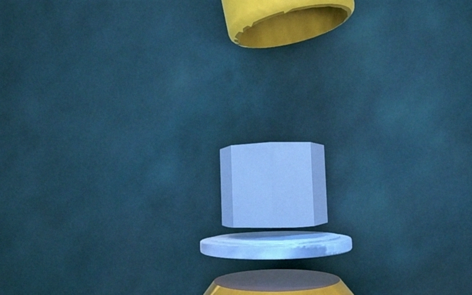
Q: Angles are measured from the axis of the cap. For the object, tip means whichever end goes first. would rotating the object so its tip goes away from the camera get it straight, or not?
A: no
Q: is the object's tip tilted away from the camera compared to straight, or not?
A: yes
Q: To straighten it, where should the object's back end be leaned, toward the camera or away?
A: It should be leaned away from the camera.
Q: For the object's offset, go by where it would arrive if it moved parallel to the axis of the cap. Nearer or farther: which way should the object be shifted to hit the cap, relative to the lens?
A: Nearer
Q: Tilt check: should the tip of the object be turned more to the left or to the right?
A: left
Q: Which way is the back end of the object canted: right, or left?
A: It's canted left.
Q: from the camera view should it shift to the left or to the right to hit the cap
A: to the right
